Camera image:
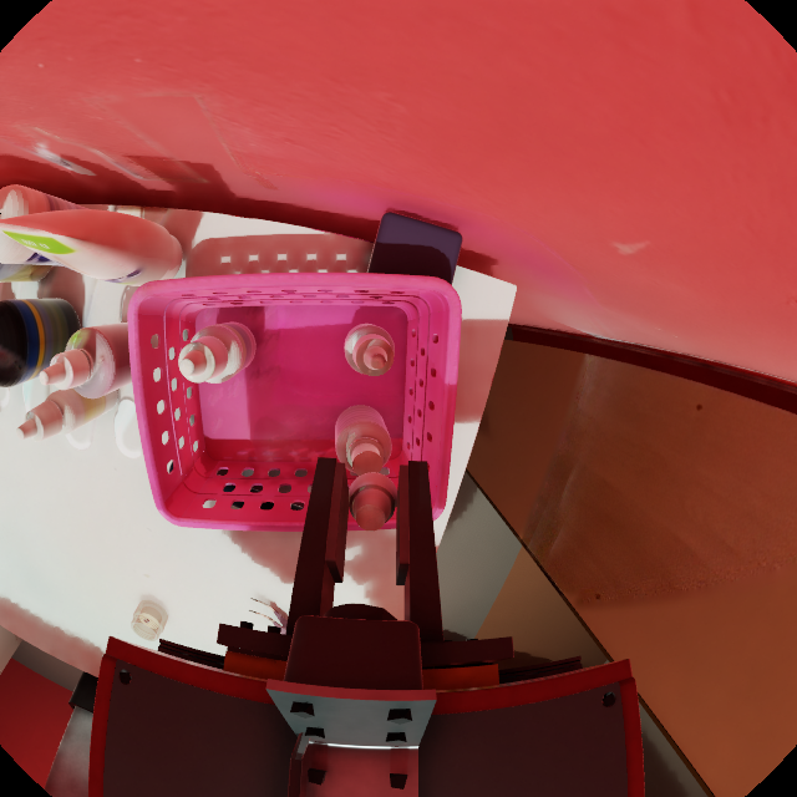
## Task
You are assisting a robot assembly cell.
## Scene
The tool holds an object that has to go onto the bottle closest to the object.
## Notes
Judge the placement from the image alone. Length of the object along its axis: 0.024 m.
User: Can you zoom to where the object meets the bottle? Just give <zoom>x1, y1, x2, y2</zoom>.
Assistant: <zoom>290, 420, 430, 560</zoom>
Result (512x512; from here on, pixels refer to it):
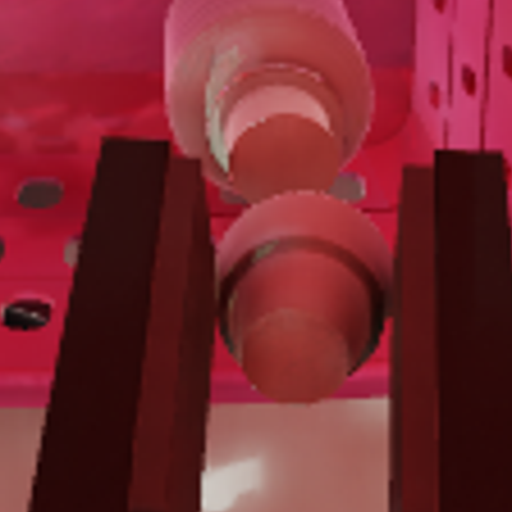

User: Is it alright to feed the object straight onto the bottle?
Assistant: No. Swing the object's back end 6 deg to the right and 12 deg away from the viewer, pivoting on its leading end. Then slide it straight on.
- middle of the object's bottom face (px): (304, 276)
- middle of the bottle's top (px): (284, 164)
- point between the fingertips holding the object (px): (303, 227)
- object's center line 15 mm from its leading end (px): (299, 324)
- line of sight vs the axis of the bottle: 25 deg
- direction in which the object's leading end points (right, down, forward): [-0.03, -0.07, 1.00]
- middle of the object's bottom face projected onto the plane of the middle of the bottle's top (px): (281, 163)
